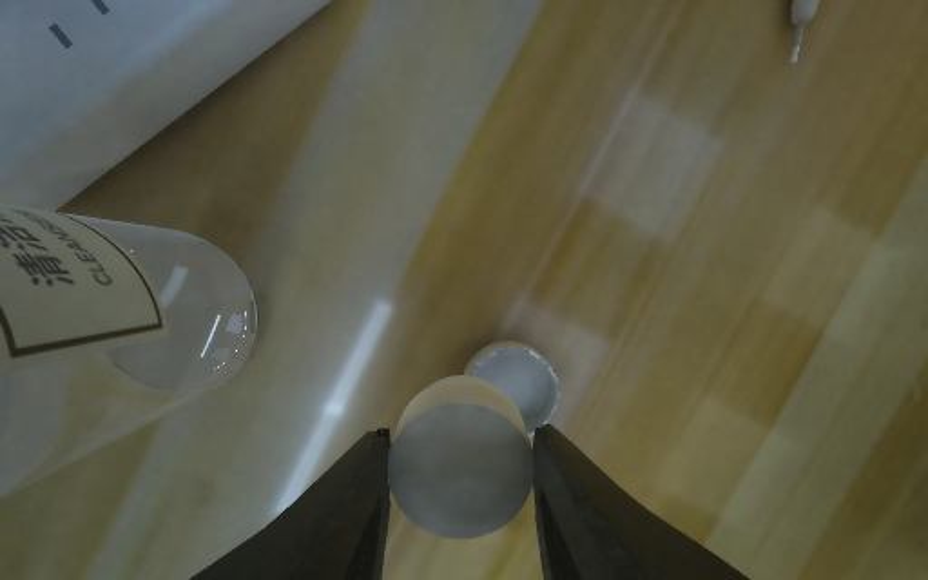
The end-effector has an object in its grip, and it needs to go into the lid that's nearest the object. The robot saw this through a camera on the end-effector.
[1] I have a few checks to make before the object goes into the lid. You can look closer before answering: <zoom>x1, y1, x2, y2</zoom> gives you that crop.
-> <zoom>350, 220, 660, 530</zoom>
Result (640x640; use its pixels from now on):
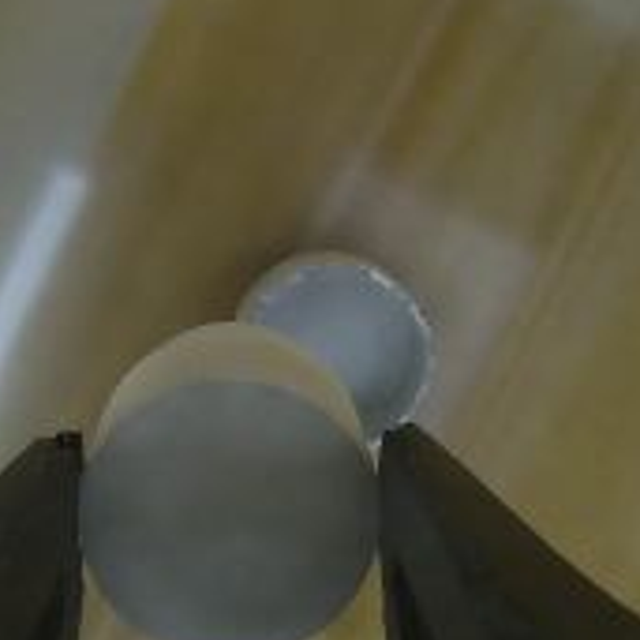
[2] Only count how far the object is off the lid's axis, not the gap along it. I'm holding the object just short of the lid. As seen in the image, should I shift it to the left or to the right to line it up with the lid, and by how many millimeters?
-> To the right, 17.8 mm
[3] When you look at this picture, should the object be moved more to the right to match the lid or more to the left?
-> right
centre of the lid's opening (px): [334, 362]
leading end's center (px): [230, 422]
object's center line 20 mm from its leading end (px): [229, 505]
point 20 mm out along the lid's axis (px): [362, 413]
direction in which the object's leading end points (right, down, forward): [0.00, -0.13, 0.99]
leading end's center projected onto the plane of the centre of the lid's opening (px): [221, 366]
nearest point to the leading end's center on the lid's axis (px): [364, 417]
